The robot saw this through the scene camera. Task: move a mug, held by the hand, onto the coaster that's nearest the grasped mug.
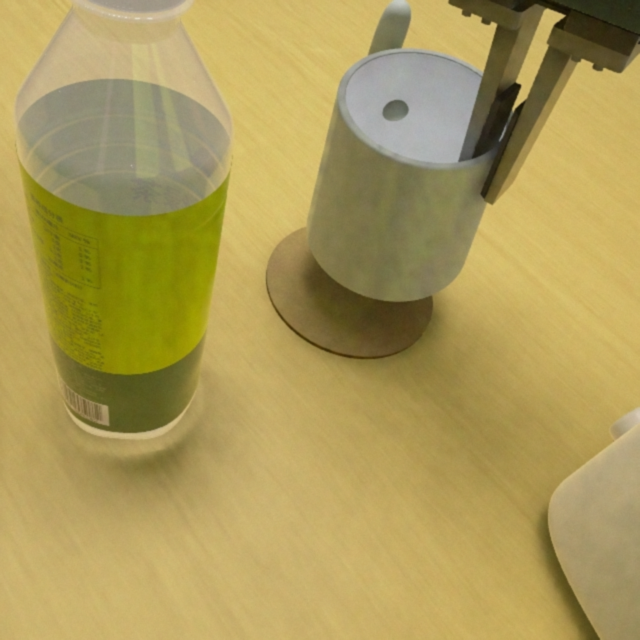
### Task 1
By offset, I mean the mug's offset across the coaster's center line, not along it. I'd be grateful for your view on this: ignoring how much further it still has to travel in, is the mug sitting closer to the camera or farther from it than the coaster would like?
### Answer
farther

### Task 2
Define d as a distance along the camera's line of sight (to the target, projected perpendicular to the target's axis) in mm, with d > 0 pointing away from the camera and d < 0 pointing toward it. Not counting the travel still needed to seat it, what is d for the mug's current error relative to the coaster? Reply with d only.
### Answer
7.6

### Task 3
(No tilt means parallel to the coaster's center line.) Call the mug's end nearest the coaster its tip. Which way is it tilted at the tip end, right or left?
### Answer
right

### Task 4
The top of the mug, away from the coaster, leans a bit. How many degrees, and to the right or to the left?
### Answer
5° to the left

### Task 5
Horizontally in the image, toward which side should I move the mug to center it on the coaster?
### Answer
The left.

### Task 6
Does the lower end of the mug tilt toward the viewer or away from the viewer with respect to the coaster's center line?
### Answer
Away

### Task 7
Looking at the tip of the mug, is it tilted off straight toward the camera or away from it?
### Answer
Away
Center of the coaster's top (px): [351, 284]
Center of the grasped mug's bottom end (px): [386, 235]
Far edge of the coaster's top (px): [374, 230]
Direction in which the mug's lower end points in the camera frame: [-0.11, 0.53, 0.84]
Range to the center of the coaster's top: 38.1 cm
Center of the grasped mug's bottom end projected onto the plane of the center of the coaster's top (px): [367, 280]
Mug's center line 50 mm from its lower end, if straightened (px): [417, 164]
